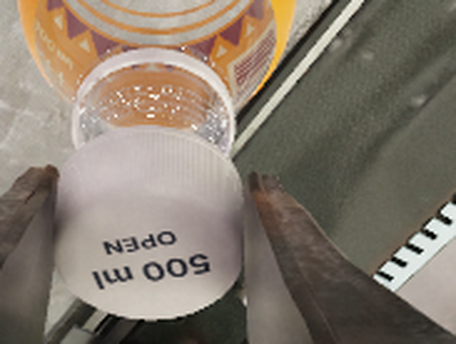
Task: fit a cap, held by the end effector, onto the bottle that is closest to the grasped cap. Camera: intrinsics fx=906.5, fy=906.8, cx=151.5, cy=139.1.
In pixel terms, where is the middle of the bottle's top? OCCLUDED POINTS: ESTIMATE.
[149, 173]

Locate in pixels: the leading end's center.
[149, 197]

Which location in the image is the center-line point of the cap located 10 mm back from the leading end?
[148, 241]

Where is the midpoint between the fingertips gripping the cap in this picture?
[149, 167]

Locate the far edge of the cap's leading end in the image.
[148, 260]

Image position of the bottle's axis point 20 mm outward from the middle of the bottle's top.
[147, 254]

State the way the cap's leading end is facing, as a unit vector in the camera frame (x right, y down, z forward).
[0.02, -0.64, 0.77]

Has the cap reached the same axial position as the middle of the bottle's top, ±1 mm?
no

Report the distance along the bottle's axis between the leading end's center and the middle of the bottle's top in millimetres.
6.6 mm

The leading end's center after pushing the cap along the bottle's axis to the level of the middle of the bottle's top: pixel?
[150, 172]
